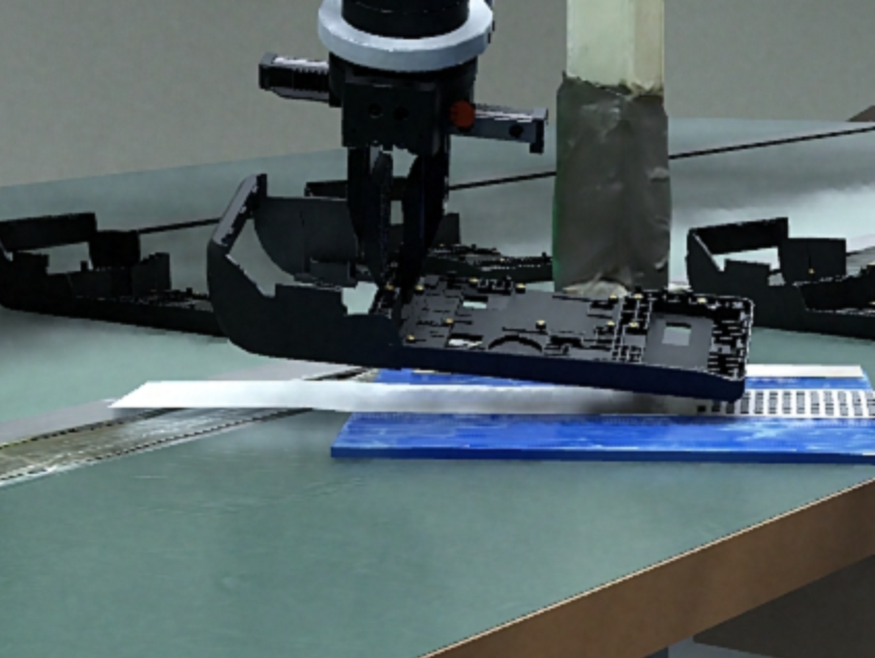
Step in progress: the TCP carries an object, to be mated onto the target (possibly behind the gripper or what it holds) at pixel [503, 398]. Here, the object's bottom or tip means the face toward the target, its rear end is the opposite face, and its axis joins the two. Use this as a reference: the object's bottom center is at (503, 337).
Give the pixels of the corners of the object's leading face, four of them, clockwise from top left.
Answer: (286, 275), (751, 321), (741, 406), (247, 354)

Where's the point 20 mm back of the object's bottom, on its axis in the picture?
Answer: (505, 293)

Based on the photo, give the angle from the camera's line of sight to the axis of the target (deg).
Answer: 80

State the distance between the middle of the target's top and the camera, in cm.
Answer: 105.7 cm

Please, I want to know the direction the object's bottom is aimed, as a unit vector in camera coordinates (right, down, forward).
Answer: [-0.02, 0.90, 0.44]

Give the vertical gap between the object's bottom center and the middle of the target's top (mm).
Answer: 25.0

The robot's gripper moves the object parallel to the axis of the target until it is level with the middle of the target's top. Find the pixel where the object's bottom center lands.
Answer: (503, 398)

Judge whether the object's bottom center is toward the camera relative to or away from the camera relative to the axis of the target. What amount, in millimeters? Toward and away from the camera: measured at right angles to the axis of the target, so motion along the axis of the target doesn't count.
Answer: Can't tell exactly from this view: somewhere between 17.0 mm toward and 4.0 mm away. A closer look or another angle would help.

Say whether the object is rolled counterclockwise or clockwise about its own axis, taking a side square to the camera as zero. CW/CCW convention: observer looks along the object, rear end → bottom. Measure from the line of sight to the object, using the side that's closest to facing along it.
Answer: clockwise

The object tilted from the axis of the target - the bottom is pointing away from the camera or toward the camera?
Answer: away
